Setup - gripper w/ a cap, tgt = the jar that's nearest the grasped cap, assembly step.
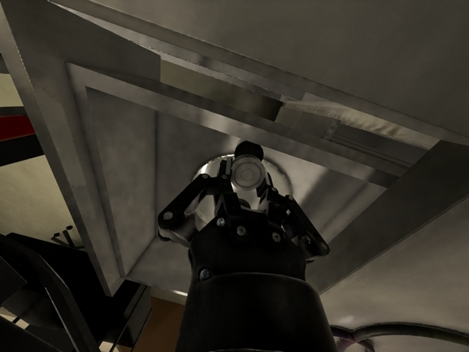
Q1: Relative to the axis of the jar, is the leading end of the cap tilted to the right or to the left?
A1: Left
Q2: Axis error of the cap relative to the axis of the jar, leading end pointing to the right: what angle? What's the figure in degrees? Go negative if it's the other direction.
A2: -9
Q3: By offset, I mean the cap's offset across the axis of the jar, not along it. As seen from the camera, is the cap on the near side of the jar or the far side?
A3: far
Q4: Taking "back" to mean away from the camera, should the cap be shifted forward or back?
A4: forward
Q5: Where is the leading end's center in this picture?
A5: (246, 170)
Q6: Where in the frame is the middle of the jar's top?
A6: (248, 155)
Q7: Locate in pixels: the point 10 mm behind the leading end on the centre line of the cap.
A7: (247, 174)
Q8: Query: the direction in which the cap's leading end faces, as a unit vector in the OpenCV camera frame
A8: [-0.06, -0.43, 0.90]
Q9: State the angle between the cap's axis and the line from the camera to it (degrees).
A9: 24°
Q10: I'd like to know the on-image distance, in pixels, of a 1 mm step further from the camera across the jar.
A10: 0.7
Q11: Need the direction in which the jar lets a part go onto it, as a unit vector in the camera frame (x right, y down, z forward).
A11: [0.11, -0.48, 0.87]
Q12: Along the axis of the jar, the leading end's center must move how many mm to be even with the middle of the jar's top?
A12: Hard to tell at this size: roughly 22 to 42 mm. A closer look would settle it.
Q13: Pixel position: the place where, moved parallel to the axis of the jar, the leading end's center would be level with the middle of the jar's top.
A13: (246, 160)
